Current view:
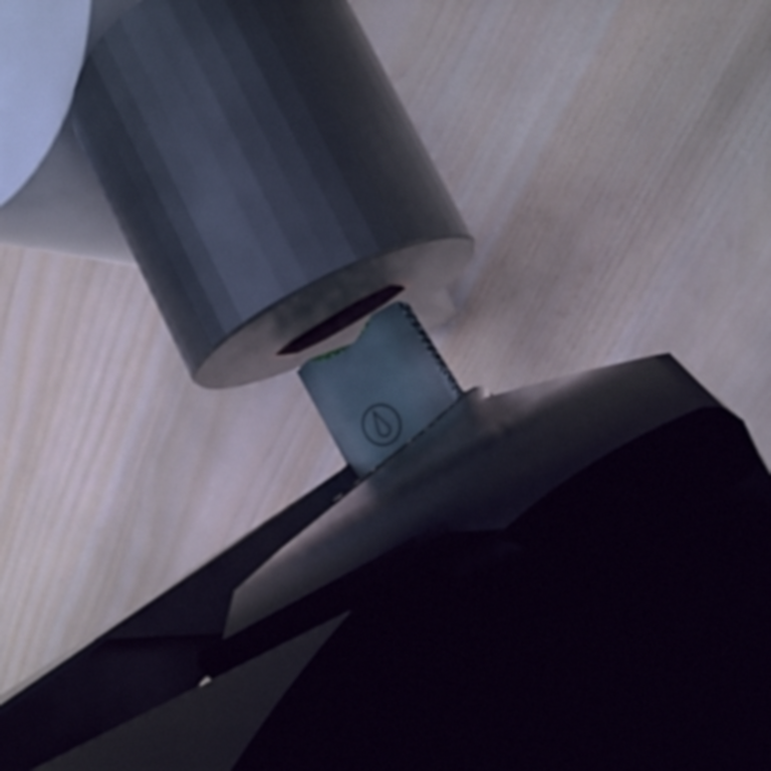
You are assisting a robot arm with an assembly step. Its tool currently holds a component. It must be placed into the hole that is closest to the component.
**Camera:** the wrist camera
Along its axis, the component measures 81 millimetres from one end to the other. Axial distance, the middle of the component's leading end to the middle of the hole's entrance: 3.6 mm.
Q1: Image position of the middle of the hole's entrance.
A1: (340, 321)
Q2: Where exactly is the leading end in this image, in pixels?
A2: (352, 338)
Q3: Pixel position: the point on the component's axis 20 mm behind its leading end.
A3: (407, 431)
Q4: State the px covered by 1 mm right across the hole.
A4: 5.4
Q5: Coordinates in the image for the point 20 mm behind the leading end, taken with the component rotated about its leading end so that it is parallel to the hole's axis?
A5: (401, 435)
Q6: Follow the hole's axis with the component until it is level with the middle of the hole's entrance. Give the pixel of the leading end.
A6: (344, 321)
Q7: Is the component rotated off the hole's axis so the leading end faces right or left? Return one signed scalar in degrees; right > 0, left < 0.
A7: -3
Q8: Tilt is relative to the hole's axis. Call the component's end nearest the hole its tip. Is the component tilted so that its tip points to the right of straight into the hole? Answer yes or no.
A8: no
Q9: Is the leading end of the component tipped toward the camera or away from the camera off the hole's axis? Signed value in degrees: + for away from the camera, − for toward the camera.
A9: 4
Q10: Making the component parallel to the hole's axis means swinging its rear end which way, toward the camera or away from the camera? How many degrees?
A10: away, 4 degrees
